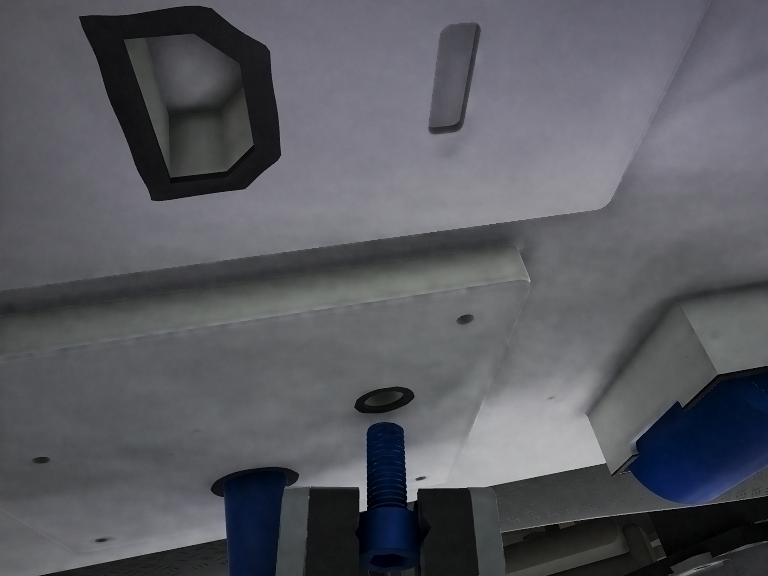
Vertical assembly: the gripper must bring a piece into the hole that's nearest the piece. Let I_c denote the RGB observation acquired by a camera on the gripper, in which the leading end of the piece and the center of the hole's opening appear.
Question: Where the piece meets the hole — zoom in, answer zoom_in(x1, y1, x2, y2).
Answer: zoom_in(280, 356, 500, 576)
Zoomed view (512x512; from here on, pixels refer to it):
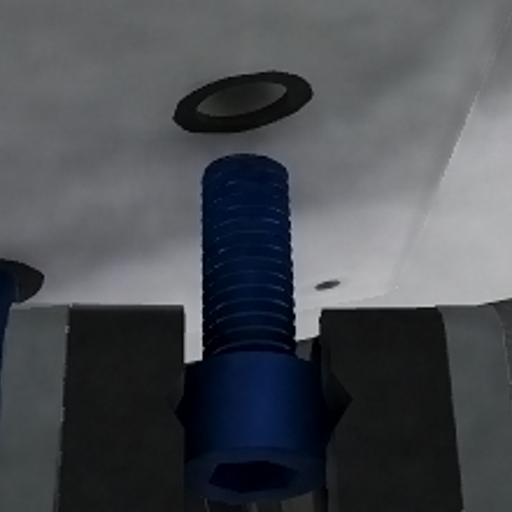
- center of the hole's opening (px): [242, 104]
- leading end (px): [244, 173]
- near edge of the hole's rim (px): [238, 84]
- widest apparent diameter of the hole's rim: 97 px
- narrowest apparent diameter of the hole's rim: 38 px
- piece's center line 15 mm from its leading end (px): [249, 325]
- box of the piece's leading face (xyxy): [201, 150, 288, 195]
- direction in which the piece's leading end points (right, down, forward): [-0.02, -0.73, 0.68]
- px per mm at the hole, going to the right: 11.0
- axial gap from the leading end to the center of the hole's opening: 3.6 mm
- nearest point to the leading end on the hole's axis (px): [251, 141]
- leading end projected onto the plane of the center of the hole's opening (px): [237, 138]
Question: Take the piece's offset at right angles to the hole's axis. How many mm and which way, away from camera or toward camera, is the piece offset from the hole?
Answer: 7.6 mm away from the camera.
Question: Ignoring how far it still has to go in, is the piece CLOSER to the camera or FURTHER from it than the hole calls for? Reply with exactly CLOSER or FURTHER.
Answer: FURTHER
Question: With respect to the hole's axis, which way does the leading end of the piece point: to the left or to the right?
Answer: right
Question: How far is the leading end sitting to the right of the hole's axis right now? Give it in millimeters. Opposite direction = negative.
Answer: -1.2
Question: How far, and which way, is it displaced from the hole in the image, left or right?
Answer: 1.2 mm left
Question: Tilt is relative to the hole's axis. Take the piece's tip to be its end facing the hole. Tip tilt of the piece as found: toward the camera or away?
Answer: As found, the tip is tilted 10° away from the camera.
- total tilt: 14°
